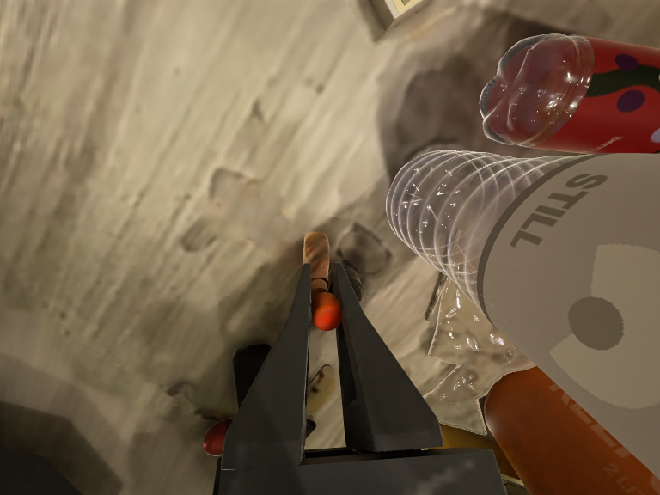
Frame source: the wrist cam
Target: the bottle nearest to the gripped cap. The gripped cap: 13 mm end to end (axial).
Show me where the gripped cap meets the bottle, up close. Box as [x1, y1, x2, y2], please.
[280, 250, 380, 350]
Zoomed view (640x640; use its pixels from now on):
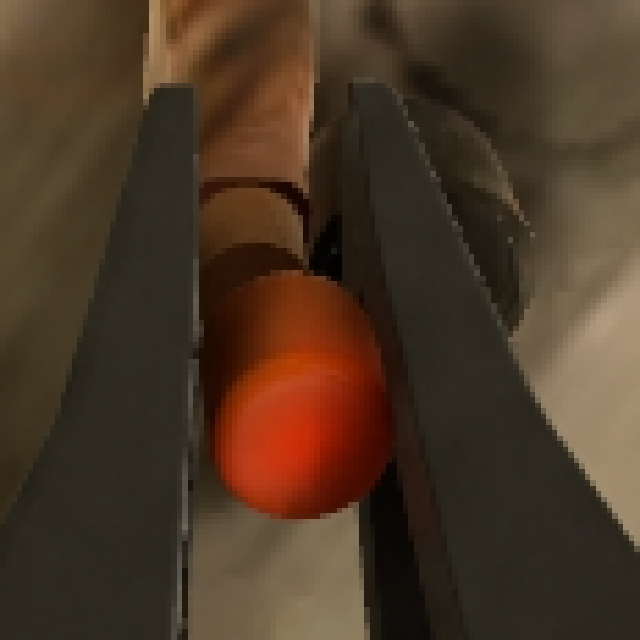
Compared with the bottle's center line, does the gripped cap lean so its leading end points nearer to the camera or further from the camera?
Further
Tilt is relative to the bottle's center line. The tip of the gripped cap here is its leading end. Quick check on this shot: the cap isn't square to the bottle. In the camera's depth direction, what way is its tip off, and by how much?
Away from the camera, 6°
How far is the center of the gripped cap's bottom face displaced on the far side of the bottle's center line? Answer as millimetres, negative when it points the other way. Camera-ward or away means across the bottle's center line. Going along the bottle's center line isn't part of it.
-2.6
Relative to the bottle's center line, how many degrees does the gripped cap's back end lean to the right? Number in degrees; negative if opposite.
+1
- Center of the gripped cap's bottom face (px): (286, 348)
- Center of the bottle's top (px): (253, 294)
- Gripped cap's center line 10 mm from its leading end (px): (299, 417)
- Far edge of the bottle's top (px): (261, 345)
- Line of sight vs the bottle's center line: 31 deg
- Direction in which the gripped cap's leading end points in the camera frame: [-0.10, -0.24, 0.96]
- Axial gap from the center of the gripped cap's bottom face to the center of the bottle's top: 12.1 mm
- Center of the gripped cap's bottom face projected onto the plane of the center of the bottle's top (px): (272, 262)
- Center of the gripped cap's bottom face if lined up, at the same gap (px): (265, 383)
